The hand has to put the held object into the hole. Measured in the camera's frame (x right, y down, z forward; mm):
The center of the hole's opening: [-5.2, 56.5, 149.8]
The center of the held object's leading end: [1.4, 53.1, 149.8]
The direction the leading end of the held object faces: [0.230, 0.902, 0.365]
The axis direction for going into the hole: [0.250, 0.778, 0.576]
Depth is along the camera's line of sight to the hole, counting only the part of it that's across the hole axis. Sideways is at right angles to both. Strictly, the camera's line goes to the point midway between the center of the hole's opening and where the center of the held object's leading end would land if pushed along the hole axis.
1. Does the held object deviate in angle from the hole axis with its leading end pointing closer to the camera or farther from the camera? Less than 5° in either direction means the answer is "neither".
Closer

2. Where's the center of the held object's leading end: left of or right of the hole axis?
Right

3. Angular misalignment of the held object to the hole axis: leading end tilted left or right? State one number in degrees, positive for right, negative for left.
-5.9
